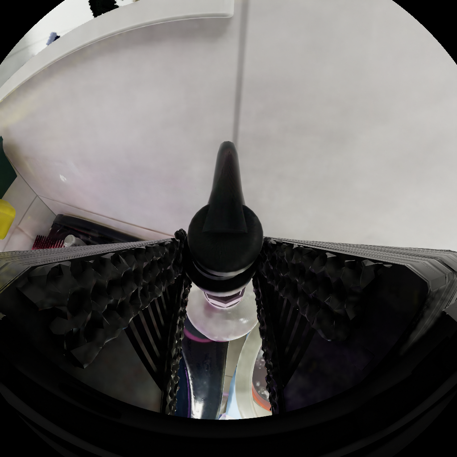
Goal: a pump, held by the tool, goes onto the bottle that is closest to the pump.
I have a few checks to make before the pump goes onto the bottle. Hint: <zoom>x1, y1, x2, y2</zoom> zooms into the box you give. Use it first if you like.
<zoom>140, 160, 310, 330</zoom>
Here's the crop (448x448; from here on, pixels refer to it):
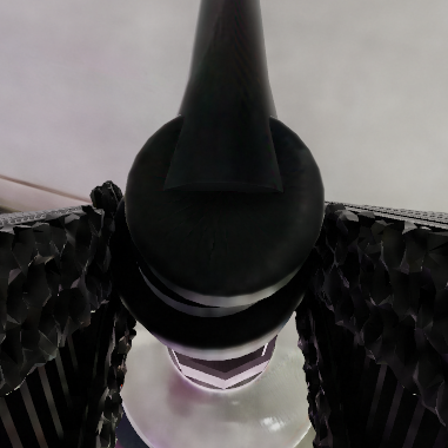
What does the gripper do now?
Swing the pump's back end 8 degrees away from the viewer, pivoting on its lower end. Shift the pump 2 mm to the right and 3 mm toward the viewer. Then slide it straight on.
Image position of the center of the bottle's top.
x=222, y=319
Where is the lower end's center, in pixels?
x=213, y=270
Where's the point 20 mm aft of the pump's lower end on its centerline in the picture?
x=211, y=237
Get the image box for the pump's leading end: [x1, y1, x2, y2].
[126, 187, 301, 360]
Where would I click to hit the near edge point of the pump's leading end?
x=210, y=360
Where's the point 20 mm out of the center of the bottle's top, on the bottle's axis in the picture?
x=224, y=288
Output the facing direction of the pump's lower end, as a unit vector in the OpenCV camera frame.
[-0.02, 0.39, 0.92]
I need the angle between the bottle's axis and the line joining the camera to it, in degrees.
15
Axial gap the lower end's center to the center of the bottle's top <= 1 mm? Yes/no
No
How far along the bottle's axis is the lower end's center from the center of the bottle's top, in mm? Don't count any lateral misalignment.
20 mm
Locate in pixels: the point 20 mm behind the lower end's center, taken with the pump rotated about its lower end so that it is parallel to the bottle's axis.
x=214, y=219
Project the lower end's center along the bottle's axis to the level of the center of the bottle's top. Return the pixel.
x=213, y=304
